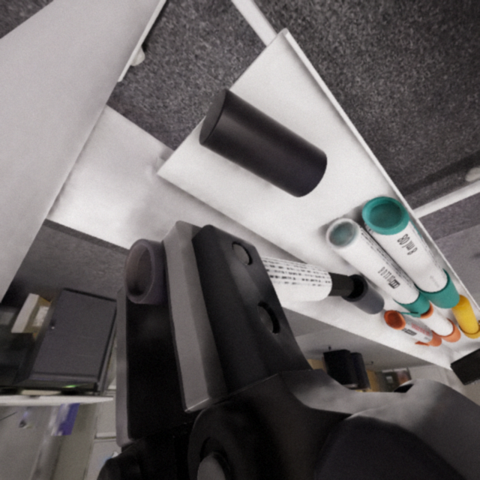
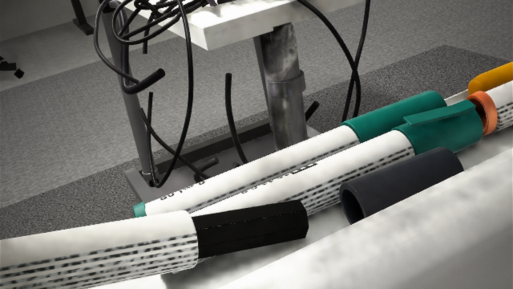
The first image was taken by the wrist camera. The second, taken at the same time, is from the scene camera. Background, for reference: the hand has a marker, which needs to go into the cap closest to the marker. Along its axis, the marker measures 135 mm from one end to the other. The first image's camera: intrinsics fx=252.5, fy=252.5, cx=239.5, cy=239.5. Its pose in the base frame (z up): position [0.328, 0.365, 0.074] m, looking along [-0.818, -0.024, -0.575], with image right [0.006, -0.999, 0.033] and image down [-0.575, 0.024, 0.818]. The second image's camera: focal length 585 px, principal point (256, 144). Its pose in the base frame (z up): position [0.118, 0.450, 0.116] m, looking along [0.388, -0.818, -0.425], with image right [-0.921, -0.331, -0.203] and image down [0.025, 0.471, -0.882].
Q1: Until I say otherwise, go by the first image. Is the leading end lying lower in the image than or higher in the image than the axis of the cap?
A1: lower

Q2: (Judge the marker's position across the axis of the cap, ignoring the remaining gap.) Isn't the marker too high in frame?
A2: No

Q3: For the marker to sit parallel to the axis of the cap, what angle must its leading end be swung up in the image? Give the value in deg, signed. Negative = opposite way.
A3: -15.2

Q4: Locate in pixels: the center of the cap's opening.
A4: (352, 287)

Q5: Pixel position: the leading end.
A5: (343, 285)

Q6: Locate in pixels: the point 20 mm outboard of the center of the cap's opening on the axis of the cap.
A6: (341, 278)

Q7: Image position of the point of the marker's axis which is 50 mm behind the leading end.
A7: (304, 282)

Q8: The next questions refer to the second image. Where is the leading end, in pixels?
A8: (298, 218)

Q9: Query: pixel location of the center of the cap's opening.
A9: (354, 209)

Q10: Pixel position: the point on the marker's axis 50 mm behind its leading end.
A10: (152, 245)

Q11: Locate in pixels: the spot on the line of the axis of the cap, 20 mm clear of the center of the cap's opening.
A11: (302, 230)

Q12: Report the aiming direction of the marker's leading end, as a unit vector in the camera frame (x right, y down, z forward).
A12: [0.91, -0.11, 0.40]

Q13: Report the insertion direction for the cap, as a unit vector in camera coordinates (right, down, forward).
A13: [0.91, -0.33, 0.25]

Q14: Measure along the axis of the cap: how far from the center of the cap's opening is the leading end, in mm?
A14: 20.5 mm

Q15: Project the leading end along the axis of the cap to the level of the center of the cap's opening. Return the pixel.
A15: (352, 197)

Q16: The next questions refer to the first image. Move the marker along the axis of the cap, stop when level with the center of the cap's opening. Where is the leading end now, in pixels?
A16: (355, 294)

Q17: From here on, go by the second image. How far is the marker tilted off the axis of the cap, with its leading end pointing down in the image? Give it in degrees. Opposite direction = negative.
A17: 10.2
